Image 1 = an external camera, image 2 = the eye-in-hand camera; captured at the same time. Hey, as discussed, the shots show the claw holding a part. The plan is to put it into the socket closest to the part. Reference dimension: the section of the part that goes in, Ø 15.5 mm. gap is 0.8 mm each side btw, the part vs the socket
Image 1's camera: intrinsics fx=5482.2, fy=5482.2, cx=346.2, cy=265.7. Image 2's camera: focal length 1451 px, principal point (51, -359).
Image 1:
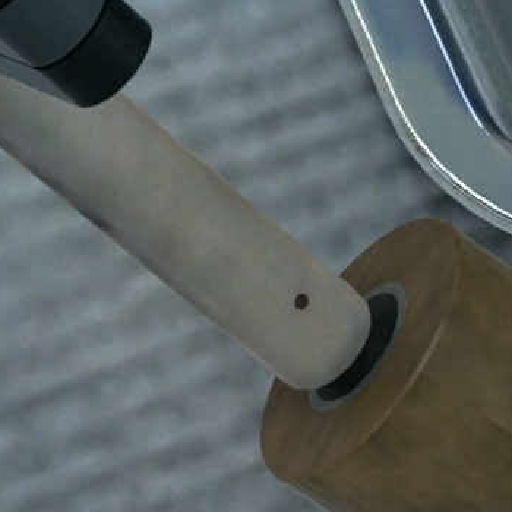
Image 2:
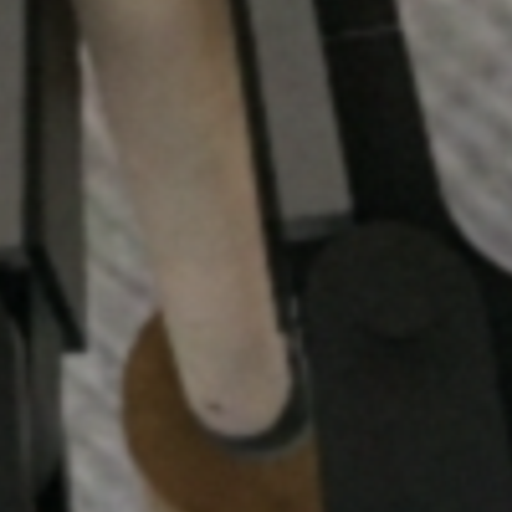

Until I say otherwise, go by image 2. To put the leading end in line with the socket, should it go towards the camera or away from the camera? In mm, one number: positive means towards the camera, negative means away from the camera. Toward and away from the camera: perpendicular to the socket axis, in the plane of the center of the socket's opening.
-0.1

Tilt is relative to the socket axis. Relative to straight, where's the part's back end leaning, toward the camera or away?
It's leaning toward the camera.

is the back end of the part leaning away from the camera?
no
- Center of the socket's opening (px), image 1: (357, 347)
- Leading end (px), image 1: (335, 349)
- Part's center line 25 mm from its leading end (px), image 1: (209, 244)
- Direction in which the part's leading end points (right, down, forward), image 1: [0.66, 0.56, 0.49]
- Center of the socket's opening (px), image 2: (256, 392)
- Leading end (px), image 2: (238, 385)
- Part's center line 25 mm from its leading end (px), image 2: (223, 319)
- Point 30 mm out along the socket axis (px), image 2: (237, 282)
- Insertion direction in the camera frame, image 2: [0.17, 0.81, 0.57]
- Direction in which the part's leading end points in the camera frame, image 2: [0.17, 0.71, 0.68]
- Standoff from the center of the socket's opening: 3.2 mm
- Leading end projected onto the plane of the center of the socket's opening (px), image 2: (240, 396)
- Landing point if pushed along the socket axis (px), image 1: (353, 361)

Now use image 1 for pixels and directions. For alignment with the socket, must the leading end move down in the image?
No

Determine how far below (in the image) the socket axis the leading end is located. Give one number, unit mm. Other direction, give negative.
1.9

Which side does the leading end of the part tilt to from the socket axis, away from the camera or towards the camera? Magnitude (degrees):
7° away

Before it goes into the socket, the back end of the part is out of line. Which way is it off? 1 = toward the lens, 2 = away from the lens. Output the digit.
1
